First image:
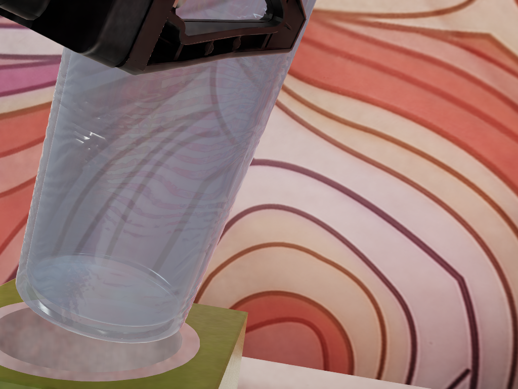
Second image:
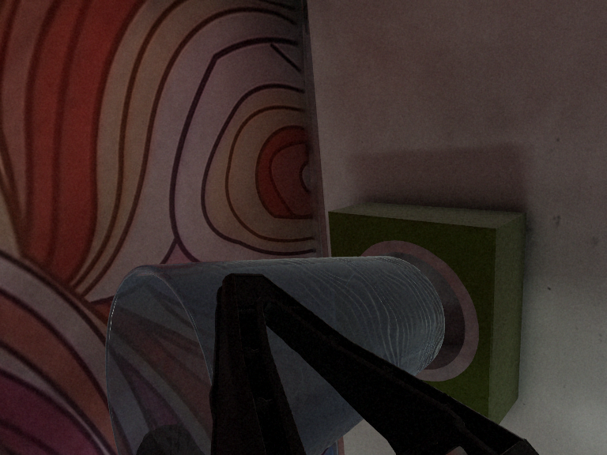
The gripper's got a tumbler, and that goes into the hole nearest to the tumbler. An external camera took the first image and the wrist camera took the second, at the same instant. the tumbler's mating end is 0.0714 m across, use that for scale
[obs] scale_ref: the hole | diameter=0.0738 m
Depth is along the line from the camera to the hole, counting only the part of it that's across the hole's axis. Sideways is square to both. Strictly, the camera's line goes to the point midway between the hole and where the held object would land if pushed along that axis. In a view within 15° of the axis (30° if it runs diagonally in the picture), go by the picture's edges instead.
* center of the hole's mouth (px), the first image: (90,332)
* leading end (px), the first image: (103,299)
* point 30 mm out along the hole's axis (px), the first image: (98,259)
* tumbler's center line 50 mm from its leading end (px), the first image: (138,182)
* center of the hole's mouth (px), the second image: (404,310)
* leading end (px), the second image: (389,313)
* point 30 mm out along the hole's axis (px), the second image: (374,329)
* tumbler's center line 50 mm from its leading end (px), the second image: (335,332)
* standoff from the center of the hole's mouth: 14.0 mm
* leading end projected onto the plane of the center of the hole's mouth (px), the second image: (402,305)
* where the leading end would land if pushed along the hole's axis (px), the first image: (99,332)
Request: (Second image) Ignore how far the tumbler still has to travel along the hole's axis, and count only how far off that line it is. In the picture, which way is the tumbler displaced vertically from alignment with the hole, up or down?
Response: Up
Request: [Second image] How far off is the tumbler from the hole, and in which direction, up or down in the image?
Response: 3.5 mm up
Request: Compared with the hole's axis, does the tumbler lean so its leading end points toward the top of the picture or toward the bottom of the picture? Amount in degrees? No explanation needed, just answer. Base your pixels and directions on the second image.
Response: down, 6°
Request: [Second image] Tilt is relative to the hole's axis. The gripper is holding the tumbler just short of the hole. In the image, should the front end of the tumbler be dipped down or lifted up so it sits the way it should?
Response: up
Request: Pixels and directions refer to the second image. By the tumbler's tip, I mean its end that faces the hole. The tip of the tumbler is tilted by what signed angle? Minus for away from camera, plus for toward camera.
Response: -11°
